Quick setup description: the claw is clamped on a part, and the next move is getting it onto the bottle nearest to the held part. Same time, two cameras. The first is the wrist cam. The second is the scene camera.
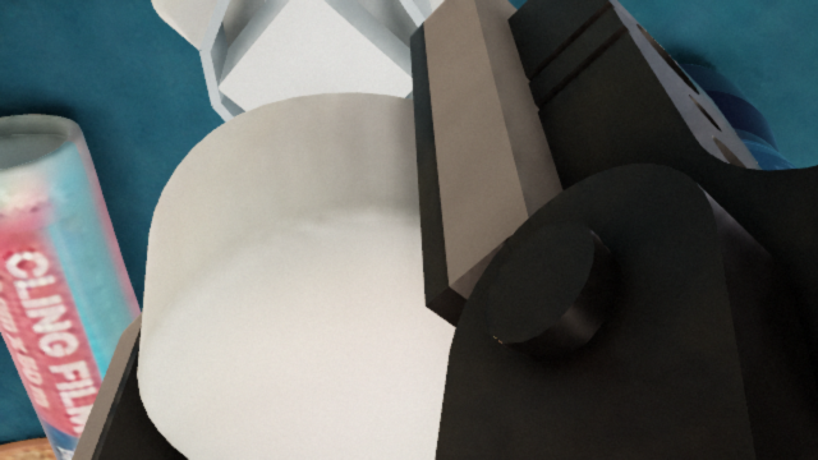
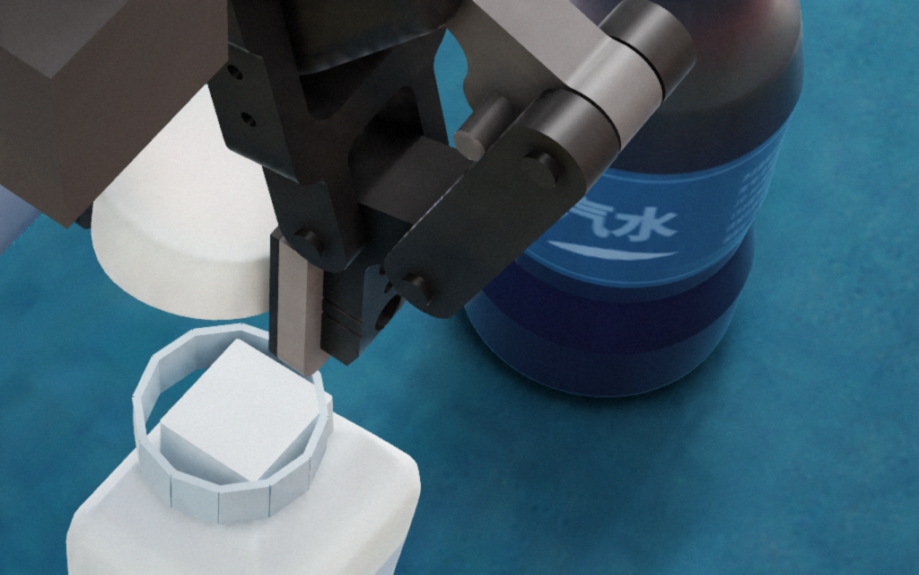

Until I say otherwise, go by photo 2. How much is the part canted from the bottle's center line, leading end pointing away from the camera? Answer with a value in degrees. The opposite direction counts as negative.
-7
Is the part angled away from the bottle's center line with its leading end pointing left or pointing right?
Left
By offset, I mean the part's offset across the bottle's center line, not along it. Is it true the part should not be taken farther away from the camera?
Yes
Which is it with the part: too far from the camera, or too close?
Too far from the camera, 5 mm.
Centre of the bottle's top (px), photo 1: (320, 72)
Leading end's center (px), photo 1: (352, 257)
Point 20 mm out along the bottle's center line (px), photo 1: (312, 148)
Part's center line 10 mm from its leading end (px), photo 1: (364, 344)
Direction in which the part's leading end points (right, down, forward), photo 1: [-0.14, -0.68, 0.72]
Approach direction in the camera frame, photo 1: [-0.04, -0.59, 0.80]
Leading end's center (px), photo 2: (210, 232)
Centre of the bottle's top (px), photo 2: (232, 406)
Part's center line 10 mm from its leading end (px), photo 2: (217, 189)
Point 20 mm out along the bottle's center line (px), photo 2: (233, 343)
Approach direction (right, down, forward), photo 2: [-0.07, 0.53, 0.84]
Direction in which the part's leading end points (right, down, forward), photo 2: [-0.18, 0.63, 0.76]
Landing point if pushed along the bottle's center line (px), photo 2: (210, 380)
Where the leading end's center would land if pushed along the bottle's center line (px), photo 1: (358, 50)
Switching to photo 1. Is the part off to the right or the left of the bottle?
It's off to the right.
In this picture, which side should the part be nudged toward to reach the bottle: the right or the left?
It should be nudged toward the left.
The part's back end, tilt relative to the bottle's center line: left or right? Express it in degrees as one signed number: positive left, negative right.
-7
